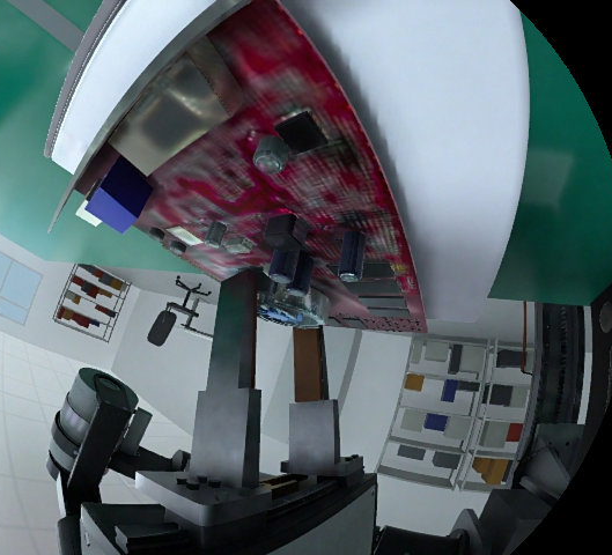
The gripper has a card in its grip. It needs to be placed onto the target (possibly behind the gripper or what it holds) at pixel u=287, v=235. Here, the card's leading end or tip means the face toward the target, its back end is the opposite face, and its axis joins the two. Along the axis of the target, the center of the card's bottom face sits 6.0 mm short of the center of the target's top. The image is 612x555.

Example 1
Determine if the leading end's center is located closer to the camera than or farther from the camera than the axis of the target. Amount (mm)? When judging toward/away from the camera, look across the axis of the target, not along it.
16.8 mm farther
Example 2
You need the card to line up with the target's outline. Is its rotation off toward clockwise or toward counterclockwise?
It's off toward counterclockwise.
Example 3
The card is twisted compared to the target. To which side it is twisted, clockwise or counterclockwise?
Counterclockwise
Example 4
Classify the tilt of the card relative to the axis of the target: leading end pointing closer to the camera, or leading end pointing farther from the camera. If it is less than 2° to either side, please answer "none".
none
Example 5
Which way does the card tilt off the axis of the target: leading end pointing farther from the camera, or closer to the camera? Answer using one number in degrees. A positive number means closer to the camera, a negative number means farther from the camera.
-1
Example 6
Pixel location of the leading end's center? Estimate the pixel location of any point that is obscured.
(283, 268)
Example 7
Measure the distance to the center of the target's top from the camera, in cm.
9.2 cm
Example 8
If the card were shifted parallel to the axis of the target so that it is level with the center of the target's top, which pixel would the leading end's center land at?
(287, 255)
